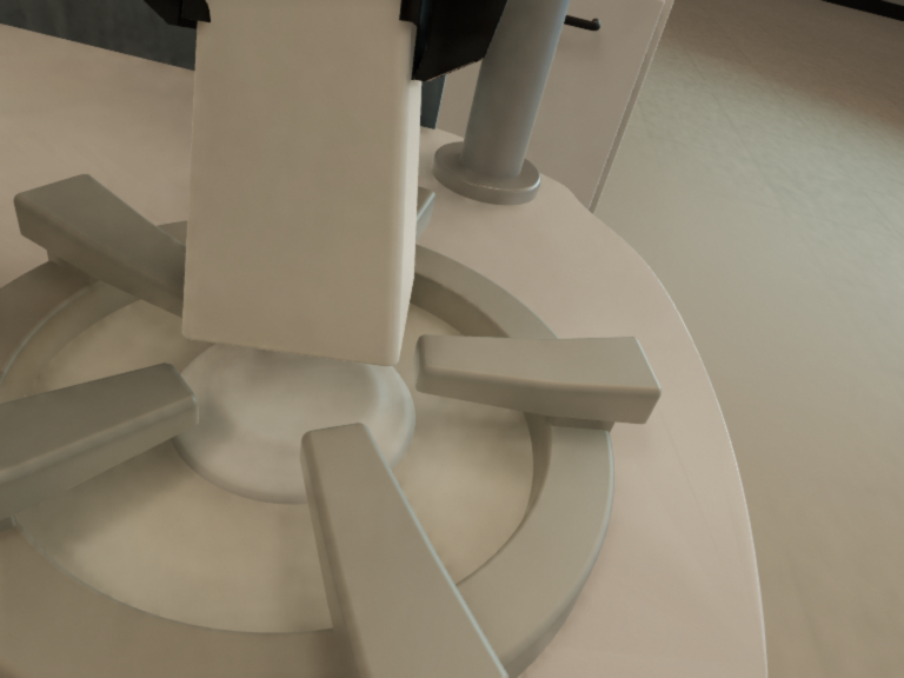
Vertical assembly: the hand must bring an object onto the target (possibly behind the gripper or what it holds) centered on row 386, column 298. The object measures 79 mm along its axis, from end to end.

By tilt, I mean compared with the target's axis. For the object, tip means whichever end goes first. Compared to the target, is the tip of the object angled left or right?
Right.

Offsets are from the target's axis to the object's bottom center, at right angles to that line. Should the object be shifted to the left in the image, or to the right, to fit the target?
It should be shifted to the left.

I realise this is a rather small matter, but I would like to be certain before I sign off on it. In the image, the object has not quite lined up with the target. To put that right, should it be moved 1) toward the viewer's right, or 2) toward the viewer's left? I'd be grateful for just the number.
2

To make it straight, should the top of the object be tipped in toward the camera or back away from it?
It should be tipped 8 degrees in toward the camera.

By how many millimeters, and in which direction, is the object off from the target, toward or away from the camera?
4.4 mm away from the camera

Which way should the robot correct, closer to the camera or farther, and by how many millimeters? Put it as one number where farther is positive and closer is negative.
-4.4 mm
